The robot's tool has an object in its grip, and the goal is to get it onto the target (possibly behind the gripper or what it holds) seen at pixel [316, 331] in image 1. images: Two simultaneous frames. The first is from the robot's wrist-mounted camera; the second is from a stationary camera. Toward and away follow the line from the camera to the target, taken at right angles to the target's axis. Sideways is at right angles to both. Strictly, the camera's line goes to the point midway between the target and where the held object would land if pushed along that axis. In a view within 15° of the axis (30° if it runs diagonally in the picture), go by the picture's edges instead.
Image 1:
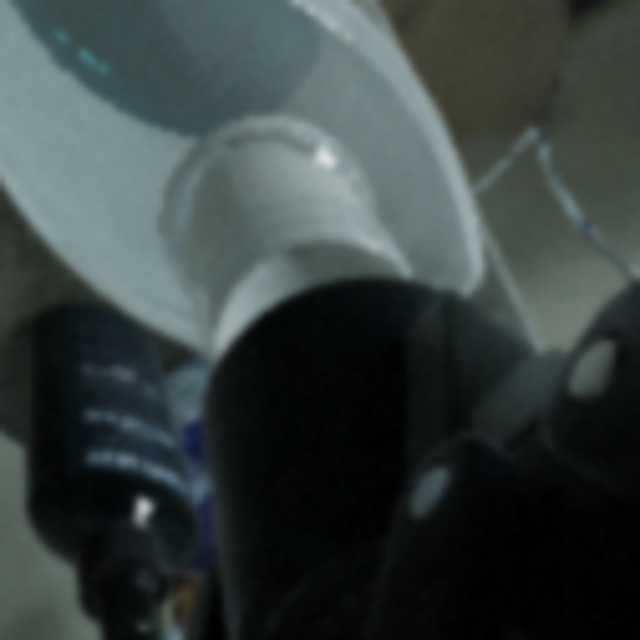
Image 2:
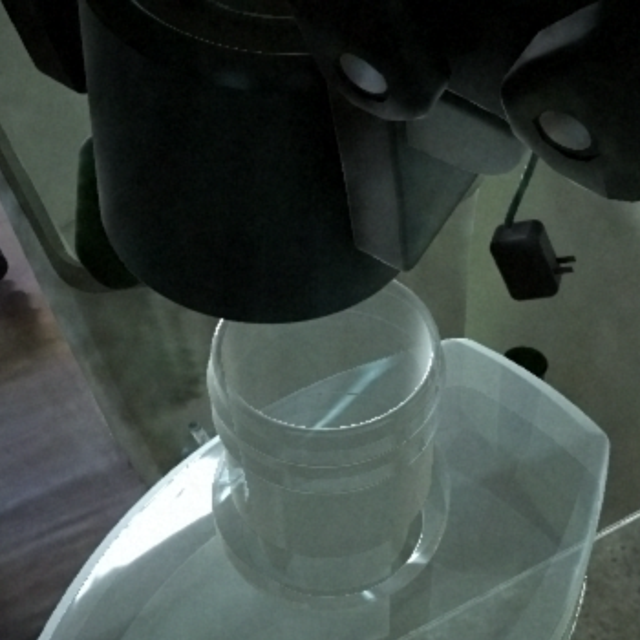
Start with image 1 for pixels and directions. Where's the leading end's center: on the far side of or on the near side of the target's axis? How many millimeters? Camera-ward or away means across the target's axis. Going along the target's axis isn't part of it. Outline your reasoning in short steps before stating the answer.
Image 1: leading end at (355, 404), target at (316, 331)
Image 2: leading end at (265, 200), target at (326, 343)
Let g be the gap along the axis, d the offset away from image 1's camera, and s the offset to the right in image 1
s ≈ 0.5 mm
In image 1 it looks 11.1 mm out along the axis: 0.55 g + 0.84 d = 11.1
In image 2 it looks -7.0 mm across the axis (right is positive): 0.94 d - 0.34 s = -7.0
Solving: g = 31.3 mm, d = -7.3 mm
Answer: near side, 7.3 mm
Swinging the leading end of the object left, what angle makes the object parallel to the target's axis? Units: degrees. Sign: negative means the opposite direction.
+6
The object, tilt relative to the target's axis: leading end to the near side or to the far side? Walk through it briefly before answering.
Leading end at (355, 404)
20 mm back along its center line: (384, 510)
If it were straight, that would be at (399, 497)
The difference has a component of 6.2 px to the far side
At about 6.21 px/mm, that's 6.2 / 6.21 = 1.0 mm
Its tail end leans asin(1.0 / 20) = 3° that way, so its leading end points to the near side
Answer: near side
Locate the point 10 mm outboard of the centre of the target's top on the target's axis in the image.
(331, 364)
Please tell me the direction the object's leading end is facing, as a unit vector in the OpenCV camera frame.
[-0.17, -0.57, 0.80]
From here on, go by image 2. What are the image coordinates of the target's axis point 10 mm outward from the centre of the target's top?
(324, 298)
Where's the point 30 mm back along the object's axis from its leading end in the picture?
(271, 20)
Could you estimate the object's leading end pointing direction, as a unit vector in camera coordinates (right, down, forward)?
[-0.16, 0.60, 0.79]
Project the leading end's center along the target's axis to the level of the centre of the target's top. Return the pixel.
(280, 355)
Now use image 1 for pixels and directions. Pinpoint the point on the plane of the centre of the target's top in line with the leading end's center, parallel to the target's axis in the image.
(303, 295)
